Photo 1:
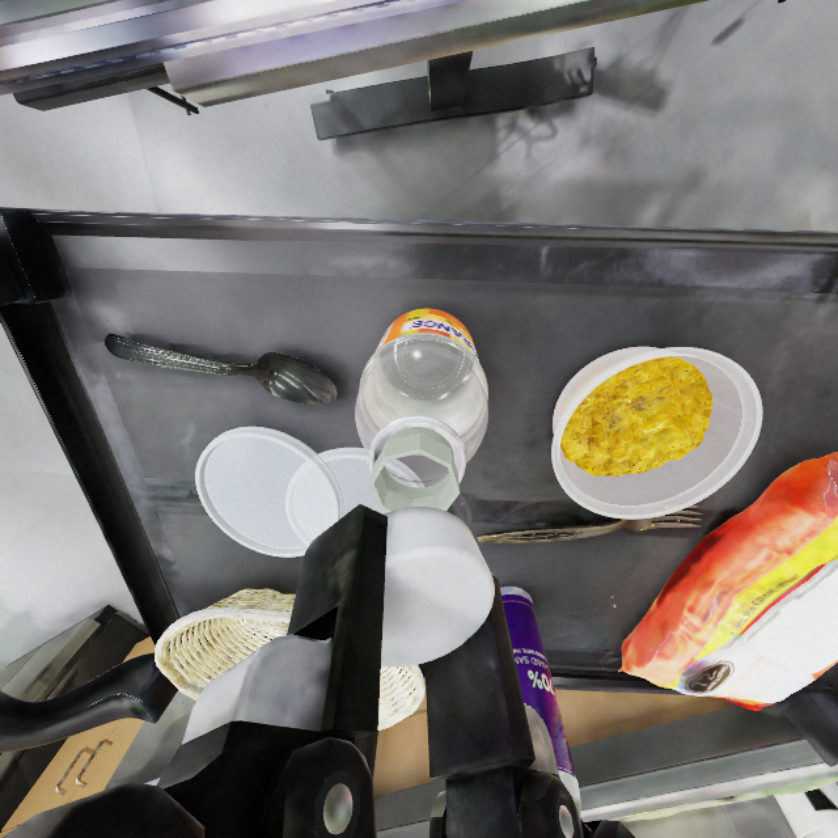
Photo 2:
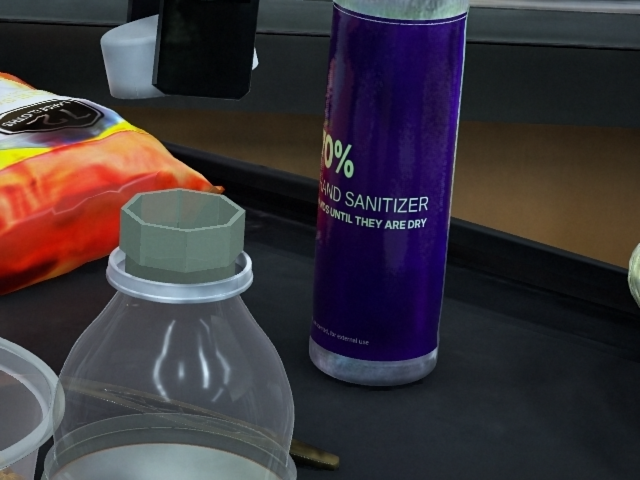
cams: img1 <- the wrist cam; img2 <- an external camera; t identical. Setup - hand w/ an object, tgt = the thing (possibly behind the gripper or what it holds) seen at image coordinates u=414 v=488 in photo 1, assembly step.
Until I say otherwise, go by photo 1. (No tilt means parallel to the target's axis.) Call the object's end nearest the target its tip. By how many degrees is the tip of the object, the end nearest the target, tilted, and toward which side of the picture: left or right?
15.8° to the left
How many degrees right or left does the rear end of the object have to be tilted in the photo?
15.8° left.
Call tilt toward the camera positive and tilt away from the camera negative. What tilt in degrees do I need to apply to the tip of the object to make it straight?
+4.3°
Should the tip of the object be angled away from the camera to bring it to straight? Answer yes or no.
no
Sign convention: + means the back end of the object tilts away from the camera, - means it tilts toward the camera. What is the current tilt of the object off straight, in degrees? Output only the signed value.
-4.3
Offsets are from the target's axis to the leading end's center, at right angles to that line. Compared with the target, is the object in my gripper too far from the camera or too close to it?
It's too close to the camera.
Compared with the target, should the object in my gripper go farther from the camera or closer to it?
It should go farther from the camera.
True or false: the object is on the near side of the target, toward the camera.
True
